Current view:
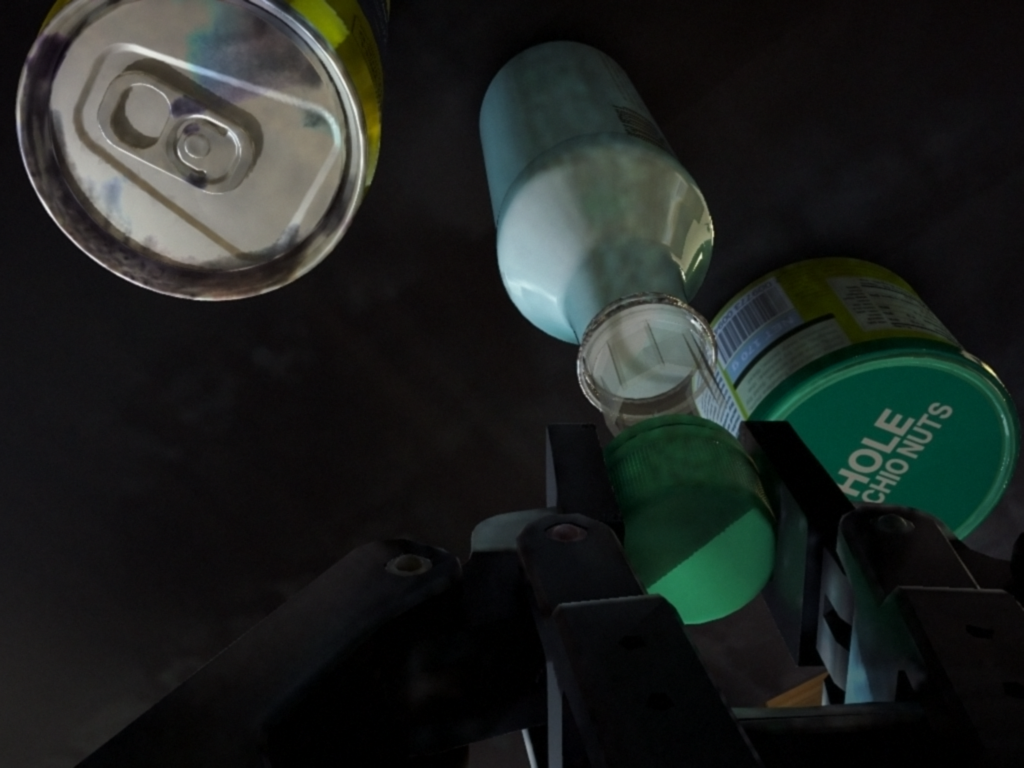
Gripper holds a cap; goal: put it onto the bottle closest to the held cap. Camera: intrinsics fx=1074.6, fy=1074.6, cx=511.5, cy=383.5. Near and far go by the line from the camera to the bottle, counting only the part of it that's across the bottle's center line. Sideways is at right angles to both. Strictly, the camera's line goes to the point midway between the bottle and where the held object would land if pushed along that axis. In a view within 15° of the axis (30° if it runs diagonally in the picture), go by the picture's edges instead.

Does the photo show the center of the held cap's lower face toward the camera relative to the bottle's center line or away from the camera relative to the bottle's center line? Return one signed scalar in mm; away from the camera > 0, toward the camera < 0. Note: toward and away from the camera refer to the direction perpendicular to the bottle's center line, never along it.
-2.1
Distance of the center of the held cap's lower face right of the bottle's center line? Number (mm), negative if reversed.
-3.2
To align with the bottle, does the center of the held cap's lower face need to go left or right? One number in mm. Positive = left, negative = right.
-3.2
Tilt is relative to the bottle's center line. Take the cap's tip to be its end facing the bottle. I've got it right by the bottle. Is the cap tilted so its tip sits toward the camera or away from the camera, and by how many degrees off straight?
Tip away from the camera, 6°
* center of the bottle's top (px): (666, 414)
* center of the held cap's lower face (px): (670, 484)
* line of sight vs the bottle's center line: 36°
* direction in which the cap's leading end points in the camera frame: [-0.03, -0.45, 0.89]
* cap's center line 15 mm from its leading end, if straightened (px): (692, 547)
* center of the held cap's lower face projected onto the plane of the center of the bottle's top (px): (645, 411)
